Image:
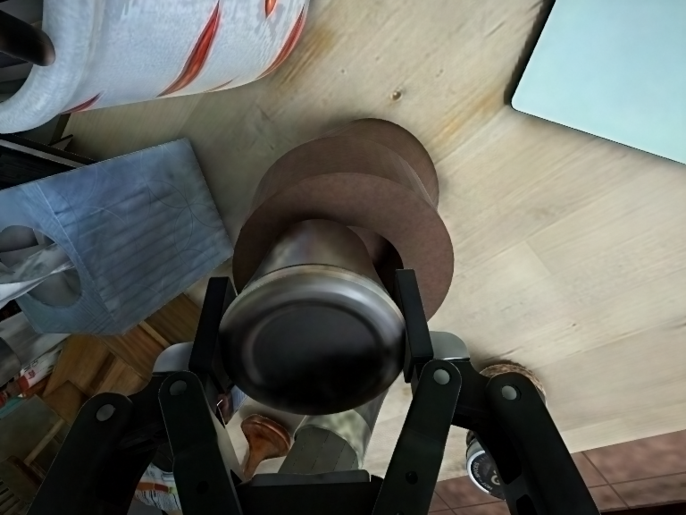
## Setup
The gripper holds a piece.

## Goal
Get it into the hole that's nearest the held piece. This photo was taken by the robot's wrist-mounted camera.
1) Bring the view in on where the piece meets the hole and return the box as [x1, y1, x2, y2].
[130, 110, 450, 430]
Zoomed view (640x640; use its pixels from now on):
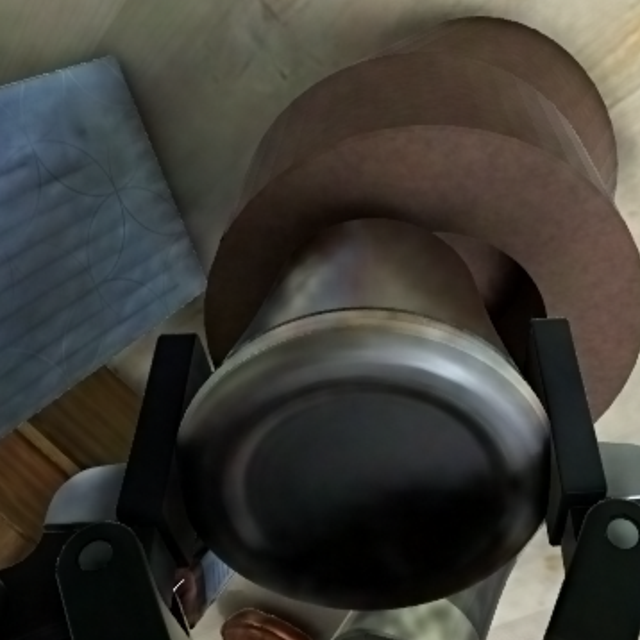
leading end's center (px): (375, 310)
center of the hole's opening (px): (428, 336)
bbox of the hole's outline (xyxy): [307, 232, 547, 425]
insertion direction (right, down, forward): [-0.04, -0.54, 0.84]
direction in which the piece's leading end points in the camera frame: [-0.03, -0.50, 0.87]
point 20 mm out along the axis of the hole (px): (431, 385)
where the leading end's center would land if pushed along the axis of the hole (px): (376, 283)
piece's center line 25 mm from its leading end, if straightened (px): (374, 376)

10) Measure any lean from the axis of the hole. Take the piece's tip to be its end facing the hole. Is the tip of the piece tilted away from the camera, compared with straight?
Yes

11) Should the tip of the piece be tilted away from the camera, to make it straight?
No

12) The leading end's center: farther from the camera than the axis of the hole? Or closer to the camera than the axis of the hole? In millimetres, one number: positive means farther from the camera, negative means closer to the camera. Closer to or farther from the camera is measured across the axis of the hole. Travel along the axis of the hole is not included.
-16.8

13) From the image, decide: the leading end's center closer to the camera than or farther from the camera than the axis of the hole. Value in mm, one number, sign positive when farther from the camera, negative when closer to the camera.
-16.8
